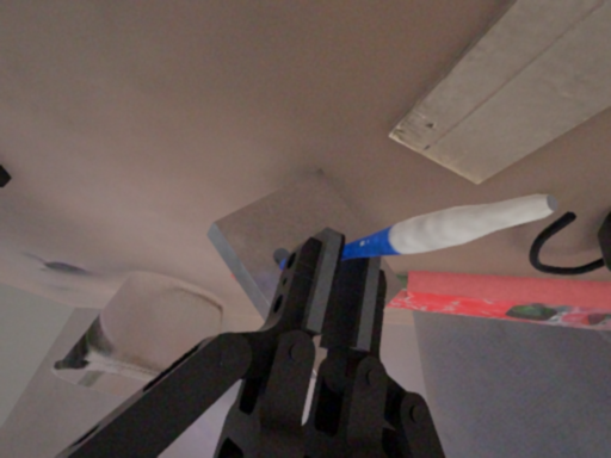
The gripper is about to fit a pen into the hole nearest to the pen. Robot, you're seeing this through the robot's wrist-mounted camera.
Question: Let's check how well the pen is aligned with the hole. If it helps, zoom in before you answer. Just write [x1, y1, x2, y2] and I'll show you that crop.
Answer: [220, 210, 340, 330]
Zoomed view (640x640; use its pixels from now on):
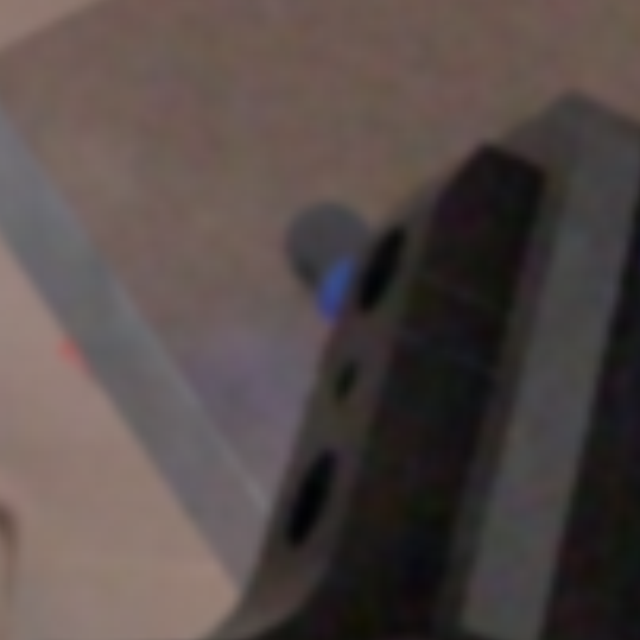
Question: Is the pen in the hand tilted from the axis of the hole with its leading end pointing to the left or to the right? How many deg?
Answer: Unclear from this view: probably between 5 degrees left and 25 degrees right. A closer look or another angle would help.
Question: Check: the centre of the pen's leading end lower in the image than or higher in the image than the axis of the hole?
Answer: Lower
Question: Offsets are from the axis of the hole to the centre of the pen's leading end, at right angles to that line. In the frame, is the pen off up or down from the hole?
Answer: down
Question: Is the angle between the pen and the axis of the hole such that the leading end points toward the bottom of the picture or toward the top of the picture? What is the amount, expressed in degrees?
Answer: Unclear from this view: probably between 31 degrees up and 1 degree up. I'd look again from closer, or from another side.
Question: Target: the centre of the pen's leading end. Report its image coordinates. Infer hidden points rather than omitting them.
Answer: [321, 304]
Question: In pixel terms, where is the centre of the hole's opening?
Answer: [332, 250]
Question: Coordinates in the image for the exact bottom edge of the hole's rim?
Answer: [330, 298]
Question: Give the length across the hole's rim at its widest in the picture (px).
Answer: 100 px
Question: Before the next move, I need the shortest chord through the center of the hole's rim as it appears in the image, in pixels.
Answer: 88 px
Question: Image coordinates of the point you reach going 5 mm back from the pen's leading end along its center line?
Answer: [335, 301]
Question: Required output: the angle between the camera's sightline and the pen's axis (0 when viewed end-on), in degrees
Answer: 18 degrees
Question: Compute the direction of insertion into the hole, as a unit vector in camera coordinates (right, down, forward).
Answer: [-0.45, 0.35, 0.82]
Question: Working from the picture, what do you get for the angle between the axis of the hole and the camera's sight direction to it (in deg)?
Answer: 28 degrees
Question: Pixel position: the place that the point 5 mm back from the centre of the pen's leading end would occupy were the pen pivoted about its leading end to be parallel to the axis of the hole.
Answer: [338, 293]
